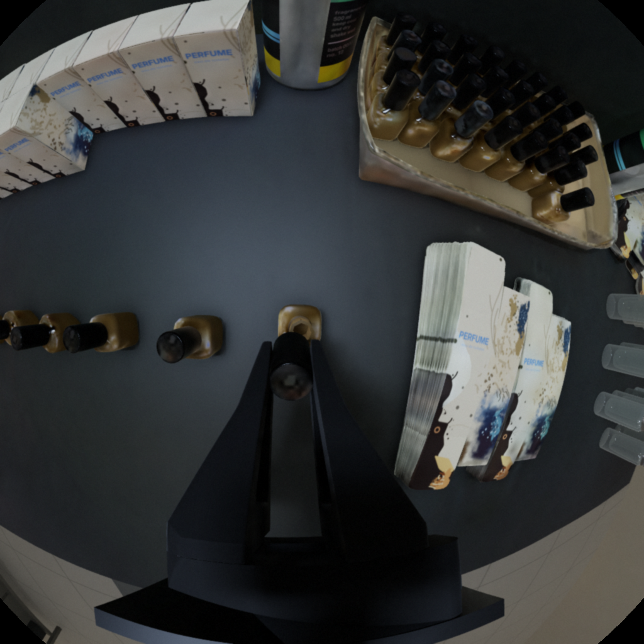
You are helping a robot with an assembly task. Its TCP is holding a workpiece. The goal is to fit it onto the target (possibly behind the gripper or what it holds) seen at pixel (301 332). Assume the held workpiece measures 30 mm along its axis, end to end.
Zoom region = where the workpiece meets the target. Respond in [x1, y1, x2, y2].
[260, 310, 360, 410]
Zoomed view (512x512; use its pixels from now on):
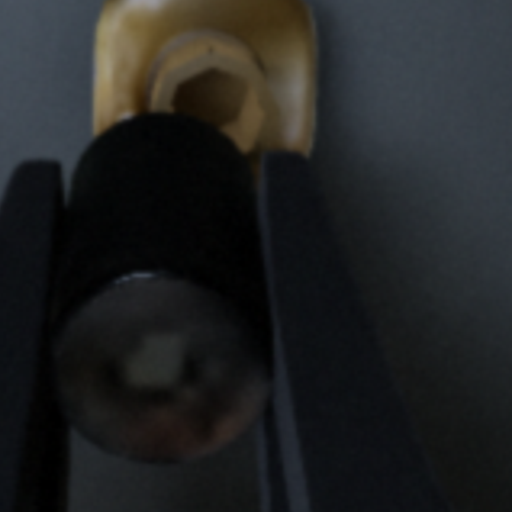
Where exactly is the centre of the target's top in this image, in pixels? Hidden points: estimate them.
(213, 116)
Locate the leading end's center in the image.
(163, 195)
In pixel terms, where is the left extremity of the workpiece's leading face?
(69, 196)
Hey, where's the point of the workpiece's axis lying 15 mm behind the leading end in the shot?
(162, 274)
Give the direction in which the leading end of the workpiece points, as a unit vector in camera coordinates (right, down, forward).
[-0.09, -0.31, 0.95]
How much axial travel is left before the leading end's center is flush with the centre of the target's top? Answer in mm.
Unclear when looking along the axis: about 8 to 22 mm. A side view would settle it.
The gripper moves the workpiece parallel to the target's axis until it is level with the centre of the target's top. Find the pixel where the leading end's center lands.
(163, 177)
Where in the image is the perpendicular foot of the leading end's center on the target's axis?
(217, 130)
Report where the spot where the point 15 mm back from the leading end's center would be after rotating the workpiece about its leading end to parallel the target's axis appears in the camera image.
(162, 227)
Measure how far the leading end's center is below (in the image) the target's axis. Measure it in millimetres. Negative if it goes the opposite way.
5
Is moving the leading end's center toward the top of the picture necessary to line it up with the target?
yes
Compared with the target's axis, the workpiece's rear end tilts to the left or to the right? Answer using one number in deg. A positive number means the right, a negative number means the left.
0
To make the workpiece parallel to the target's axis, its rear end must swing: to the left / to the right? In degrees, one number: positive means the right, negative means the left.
0
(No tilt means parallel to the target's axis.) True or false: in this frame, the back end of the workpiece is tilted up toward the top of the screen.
False
